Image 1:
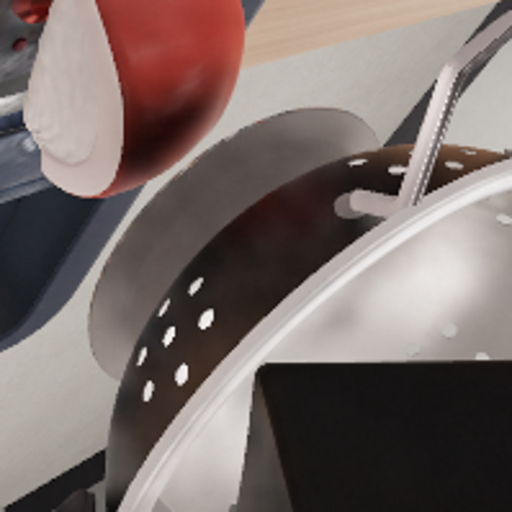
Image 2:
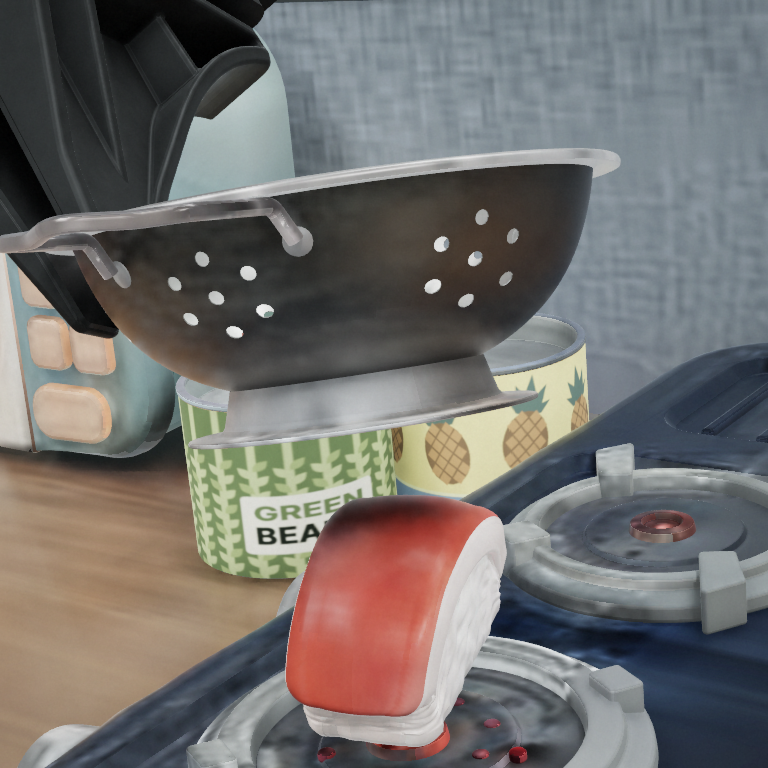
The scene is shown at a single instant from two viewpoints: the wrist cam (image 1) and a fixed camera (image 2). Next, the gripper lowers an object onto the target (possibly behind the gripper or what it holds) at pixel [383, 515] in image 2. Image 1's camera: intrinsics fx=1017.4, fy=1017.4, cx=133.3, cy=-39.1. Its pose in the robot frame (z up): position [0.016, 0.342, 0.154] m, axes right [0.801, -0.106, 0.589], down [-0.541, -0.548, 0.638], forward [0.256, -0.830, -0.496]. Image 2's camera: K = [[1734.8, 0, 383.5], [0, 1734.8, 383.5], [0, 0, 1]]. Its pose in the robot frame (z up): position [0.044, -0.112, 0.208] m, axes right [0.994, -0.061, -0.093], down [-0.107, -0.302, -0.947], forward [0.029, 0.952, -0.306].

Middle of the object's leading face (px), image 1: (242, 250)
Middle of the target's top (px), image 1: (175, 142)
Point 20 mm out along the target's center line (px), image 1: (249, 230)
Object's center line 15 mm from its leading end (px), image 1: (296, 315)
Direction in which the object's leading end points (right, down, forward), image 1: [-0.50, -0.48, 0.72]
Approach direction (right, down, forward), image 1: [-0.59, -0.64, 0.50]
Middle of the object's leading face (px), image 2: (364, 423)
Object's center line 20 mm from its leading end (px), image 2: (346, 307)
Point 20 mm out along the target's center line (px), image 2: (372, 409)
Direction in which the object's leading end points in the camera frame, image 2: [0.15, 0.99, 0.03]
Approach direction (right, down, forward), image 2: [0.09, 0.95, 0.31]
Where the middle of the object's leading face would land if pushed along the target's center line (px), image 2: (375, 531)
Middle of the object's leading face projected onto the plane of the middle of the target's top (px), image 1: (170, 163)
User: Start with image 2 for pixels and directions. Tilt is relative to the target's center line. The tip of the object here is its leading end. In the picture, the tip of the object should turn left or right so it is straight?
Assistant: left
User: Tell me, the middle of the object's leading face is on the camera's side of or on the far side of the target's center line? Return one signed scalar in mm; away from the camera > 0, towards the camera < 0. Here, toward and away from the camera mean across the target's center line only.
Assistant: -7
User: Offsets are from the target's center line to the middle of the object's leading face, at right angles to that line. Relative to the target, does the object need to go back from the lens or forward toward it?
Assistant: Back from the lens, 7 mm.
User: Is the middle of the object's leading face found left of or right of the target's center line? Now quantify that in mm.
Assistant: 2 mm left
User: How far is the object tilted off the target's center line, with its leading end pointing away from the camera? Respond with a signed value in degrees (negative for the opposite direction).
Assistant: -16
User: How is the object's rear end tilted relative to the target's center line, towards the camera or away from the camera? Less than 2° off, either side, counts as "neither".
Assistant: Away
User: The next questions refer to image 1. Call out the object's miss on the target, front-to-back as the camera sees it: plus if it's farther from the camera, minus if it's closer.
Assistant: +6 mm
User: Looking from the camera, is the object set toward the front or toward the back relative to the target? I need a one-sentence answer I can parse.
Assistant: It is set toward the back.
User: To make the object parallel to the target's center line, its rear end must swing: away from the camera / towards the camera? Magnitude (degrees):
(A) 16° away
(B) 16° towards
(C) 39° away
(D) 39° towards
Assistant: A
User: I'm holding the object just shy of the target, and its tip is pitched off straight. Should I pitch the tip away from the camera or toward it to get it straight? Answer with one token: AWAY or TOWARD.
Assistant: TOWARD
